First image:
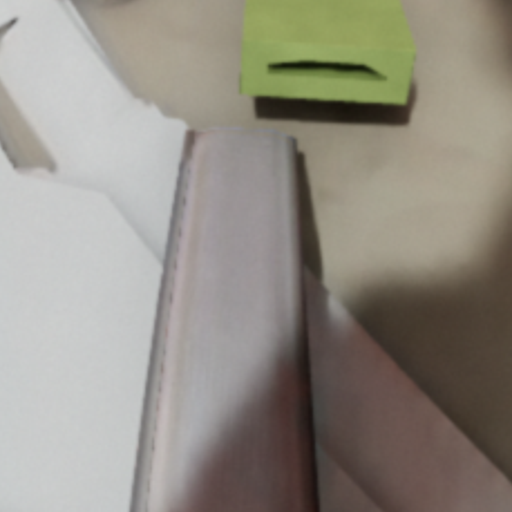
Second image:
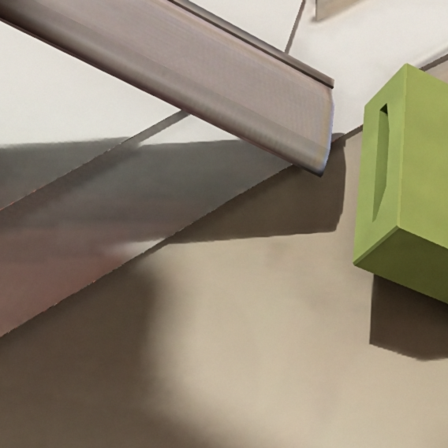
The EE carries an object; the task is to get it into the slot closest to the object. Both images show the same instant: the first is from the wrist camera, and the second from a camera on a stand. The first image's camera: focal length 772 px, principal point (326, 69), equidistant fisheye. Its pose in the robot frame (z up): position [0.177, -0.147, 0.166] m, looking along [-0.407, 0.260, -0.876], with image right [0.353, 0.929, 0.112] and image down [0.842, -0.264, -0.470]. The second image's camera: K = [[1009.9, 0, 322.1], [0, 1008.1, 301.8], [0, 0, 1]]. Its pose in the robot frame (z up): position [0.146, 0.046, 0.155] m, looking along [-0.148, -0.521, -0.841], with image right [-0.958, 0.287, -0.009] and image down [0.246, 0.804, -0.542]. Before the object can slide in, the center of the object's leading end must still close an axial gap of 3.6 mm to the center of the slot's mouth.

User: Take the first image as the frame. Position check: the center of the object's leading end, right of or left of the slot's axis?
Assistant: Left
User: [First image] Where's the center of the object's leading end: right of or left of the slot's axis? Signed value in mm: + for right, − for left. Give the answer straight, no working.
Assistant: -24.3
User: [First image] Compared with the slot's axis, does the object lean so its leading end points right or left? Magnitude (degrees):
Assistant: 0 degrees
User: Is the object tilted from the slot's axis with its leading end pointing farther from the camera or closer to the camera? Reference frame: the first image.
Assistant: Farther
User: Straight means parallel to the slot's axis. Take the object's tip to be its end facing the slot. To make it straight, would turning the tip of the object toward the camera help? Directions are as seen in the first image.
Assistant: Yes
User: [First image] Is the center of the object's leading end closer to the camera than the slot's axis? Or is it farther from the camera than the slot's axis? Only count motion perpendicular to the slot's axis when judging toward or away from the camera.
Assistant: Farther
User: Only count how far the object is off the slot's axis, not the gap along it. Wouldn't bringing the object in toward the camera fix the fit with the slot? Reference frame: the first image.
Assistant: Yes
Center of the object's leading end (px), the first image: (241, 133)
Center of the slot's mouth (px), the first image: (328, 69)
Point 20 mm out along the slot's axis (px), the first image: (333, 111)
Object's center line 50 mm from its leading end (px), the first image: (234, 251)
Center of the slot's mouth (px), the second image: (382, 158)
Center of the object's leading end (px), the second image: (329, 126)
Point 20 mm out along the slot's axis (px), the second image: (304, 122)
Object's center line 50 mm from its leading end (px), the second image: (146, 31)
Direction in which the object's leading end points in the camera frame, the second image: [0.83, 0.35, 0.44]
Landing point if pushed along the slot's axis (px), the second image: (341, 131)
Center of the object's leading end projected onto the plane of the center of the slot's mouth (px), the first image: (241, 125)
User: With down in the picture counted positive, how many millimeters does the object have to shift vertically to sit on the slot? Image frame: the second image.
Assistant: 1.7 mm
